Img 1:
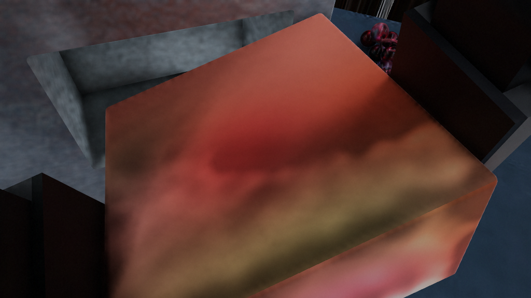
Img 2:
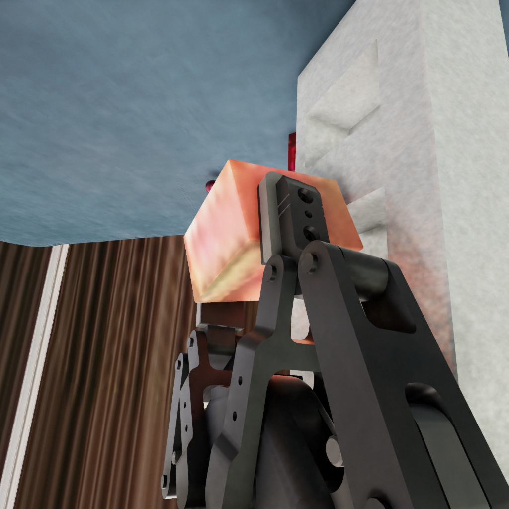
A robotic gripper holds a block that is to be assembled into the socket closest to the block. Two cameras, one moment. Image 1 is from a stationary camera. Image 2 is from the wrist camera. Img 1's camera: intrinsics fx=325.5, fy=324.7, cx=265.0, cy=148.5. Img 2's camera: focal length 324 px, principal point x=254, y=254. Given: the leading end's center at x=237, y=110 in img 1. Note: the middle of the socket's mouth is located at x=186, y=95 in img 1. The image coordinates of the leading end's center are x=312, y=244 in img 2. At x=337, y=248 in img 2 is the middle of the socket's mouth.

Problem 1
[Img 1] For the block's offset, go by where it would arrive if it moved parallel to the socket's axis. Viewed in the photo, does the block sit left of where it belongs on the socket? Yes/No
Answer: No

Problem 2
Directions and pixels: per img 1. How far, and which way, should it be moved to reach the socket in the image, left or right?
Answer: 10.8 mm left

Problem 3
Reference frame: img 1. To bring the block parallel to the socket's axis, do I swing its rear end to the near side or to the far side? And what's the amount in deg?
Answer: far side, 11°

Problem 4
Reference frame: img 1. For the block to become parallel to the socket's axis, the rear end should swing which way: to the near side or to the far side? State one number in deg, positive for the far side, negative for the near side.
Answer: 11

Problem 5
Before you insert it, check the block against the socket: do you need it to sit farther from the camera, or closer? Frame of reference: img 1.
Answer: Closer

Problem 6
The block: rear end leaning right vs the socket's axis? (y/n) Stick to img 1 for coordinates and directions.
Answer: no

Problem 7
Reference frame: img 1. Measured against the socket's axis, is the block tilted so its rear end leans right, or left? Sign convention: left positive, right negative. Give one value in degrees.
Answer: 4

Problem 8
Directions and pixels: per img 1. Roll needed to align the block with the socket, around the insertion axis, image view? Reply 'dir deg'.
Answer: cw 17

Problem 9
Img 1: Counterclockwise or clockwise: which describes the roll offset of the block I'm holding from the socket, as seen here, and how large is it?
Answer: Counterclockwise, 17°.
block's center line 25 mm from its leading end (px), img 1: x=264, y=172
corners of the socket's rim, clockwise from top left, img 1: x=23, y=57, x=295, y=9, x=278, y=117, x=93, y=170
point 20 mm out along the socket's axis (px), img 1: x=210, y=149
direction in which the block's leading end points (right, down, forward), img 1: [-0.31, -0.66, 0.68]
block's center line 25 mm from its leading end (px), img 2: x=271, y=242
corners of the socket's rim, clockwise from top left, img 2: x=304, y=227, x=384, y=185, x=389, y=281, x=302, y=296
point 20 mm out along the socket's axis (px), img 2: x=302, y=242
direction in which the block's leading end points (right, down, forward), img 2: [0.85, 0.02, 0.52]
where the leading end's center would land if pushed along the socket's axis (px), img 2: x=322, y=246
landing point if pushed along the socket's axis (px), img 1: x=229, y=95
